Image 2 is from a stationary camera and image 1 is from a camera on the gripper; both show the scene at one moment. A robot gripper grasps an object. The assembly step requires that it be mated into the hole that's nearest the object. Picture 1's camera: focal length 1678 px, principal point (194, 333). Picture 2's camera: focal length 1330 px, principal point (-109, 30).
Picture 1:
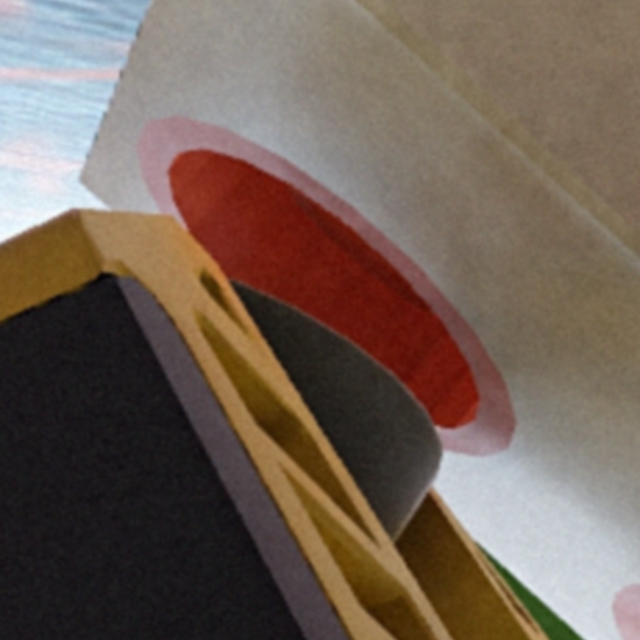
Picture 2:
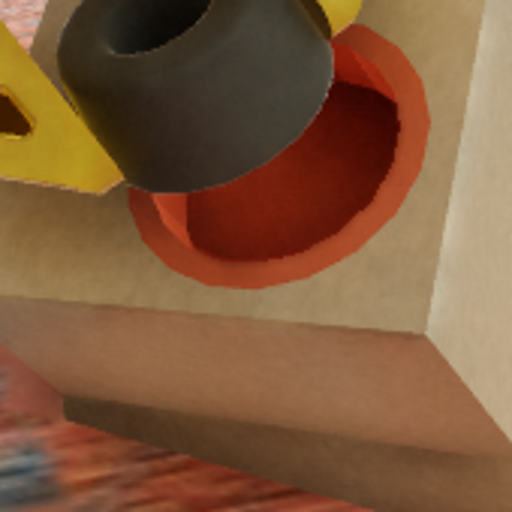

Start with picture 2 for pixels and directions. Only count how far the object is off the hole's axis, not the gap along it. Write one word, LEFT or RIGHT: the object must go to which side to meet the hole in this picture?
RIGHT

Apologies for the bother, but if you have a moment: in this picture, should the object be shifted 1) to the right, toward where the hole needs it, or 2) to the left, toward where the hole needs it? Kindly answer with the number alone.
1

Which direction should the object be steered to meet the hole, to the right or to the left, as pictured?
It should be steered to the right.

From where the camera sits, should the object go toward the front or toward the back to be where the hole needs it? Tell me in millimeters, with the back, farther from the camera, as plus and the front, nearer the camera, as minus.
-2 mm

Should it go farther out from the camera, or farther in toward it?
Farther in toward the camera, 2 mm.

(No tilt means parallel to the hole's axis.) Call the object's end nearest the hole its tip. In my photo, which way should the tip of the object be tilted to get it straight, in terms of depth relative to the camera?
Away from the camera

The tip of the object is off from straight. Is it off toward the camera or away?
toward

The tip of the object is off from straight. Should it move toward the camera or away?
away
